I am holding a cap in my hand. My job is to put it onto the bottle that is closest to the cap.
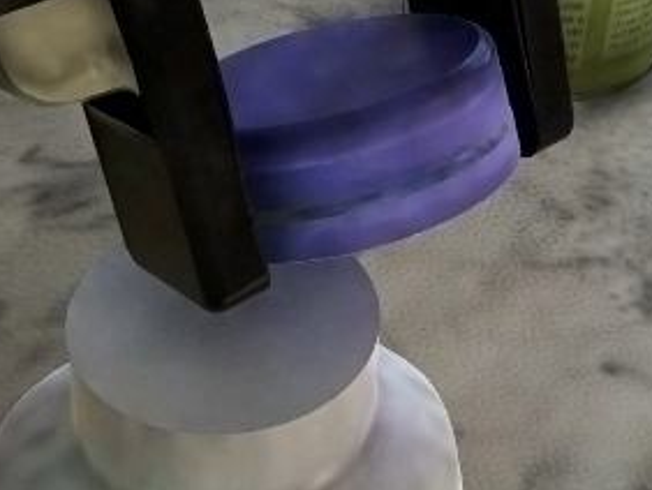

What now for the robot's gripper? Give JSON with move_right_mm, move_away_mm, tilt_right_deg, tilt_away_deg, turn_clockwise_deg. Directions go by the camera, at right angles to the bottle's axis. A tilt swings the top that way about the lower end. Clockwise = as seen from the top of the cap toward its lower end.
{"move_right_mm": -14.4, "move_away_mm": -9.7, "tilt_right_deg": 16, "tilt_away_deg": -21, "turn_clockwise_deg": 0}
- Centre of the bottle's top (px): (227, 313)
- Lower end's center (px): (356, 185)
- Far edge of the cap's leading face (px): (367, 125)
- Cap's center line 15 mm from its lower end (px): (324, 67)
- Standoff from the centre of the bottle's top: 11.6 mm
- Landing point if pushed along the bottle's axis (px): (351, 254)
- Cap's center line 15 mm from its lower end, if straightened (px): (362, 86)
